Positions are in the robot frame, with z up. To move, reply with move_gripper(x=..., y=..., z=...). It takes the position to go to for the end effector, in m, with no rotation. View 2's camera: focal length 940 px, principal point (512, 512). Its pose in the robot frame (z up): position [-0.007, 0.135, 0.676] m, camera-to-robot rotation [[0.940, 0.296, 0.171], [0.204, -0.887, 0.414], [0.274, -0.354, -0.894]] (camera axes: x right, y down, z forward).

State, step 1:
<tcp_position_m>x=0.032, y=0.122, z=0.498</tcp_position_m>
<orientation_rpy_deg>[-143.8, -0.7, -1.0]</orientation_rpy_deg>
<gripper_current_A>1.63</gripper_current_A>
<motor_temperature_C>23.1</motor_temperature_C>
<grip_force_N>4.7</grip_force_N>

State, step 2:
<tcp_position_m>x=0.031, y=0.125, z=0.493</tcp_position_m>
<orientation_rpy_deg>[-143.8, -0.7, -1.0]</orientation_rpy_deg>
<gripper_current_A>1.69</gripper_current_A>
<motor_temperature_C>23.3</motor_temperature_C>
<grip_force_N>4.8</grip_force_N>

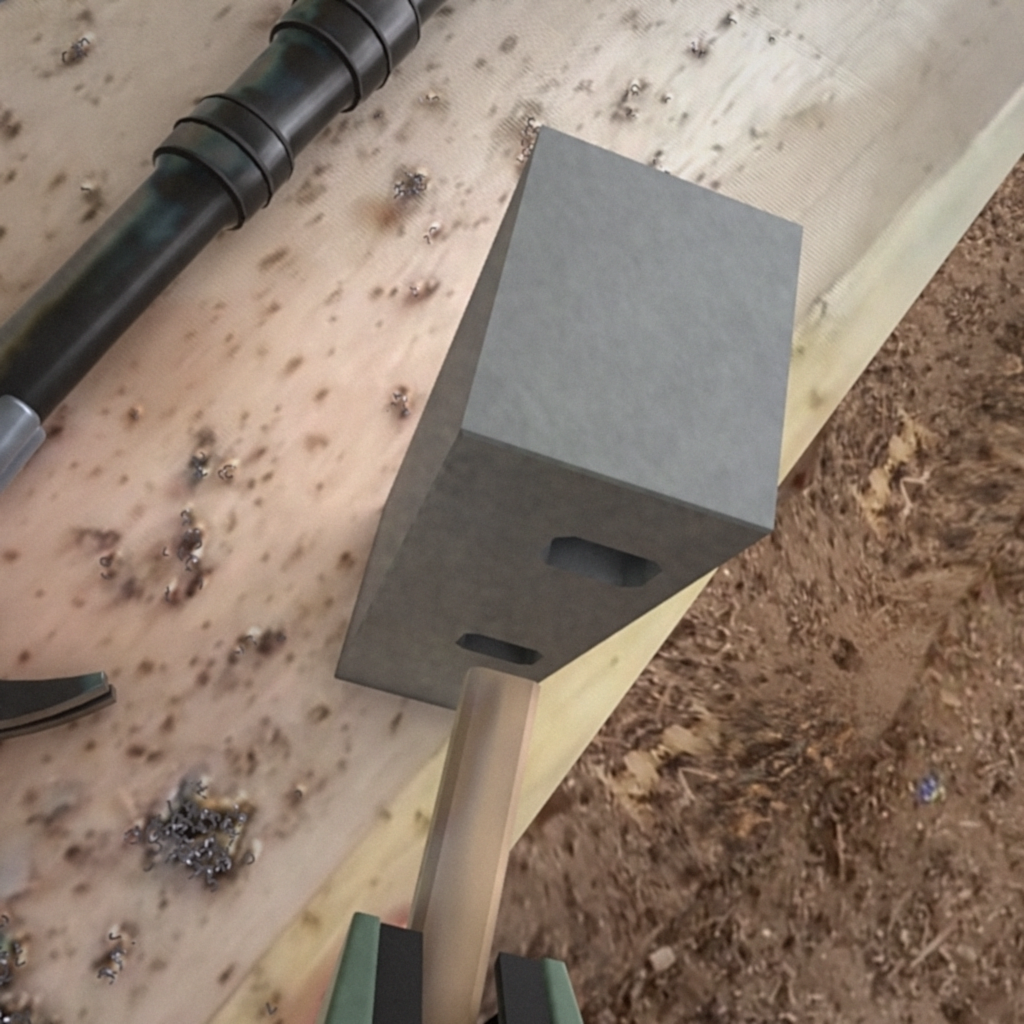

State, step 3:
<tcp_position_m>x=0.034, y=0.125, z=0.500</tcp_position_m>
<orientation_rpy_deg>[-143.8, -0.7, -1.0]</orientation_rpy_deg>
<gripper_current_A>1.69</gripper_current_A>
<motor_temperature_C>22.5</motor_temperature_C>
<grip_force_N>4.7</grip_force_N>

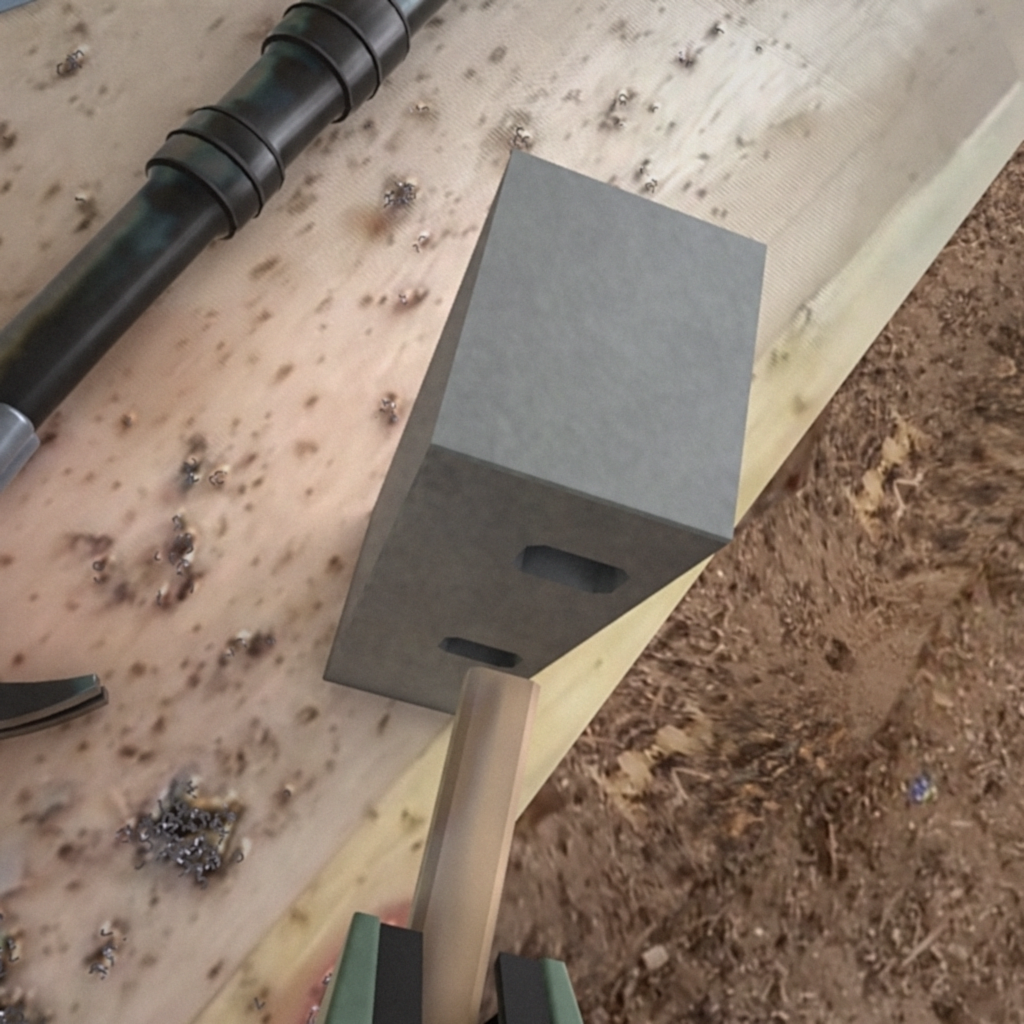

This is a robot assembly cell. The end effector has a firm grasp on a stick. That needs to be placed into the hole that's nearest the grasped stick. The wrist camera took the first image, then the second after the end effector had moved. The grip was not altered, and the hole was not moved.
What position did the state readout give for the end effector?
x=0.034, y=0.125, z=0.500
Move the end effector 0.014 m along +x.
move_gripper(x=0.048, y=0.125, z=0.500)
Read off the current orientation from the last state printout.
[-143.8, -0.7, -1.0]
